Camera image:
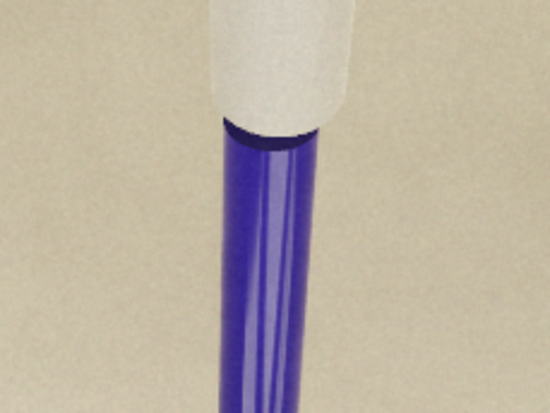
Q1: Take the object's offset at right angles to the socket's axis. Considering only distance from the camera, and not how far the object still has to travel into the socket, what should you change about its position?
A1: Move it farther from the camera
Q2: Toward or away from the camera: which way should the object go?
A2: Away from the camera
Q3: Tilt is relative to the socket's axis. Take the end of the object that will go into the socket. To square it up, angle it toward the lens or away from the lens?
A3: Toward the lens
